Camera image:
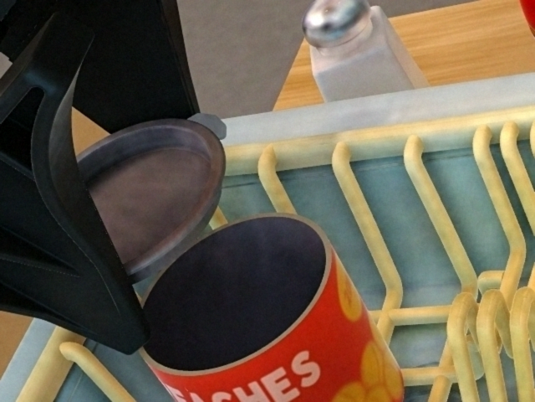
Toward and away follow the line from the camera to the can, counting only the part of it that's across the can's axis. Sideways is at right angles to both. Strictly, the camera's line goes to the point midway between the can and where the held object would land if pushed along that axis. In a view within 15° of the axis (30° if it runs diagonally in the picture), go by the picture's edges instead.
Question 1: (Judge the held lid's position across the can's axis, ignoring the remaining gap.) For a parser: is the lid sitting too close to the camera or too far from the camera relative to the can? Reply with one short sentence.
It is too far from the camera.
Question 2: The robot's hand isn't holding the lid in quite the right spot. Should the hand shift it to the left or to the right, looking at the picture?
It should shift it to the right.
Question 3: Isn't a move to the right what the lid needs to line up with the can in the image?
Yes
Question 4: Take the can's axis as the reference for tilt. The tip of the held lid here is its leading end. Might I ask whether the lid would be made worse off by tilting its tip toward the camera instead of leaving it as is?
No
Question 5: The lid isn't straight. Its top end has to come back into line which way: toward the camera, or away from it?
away
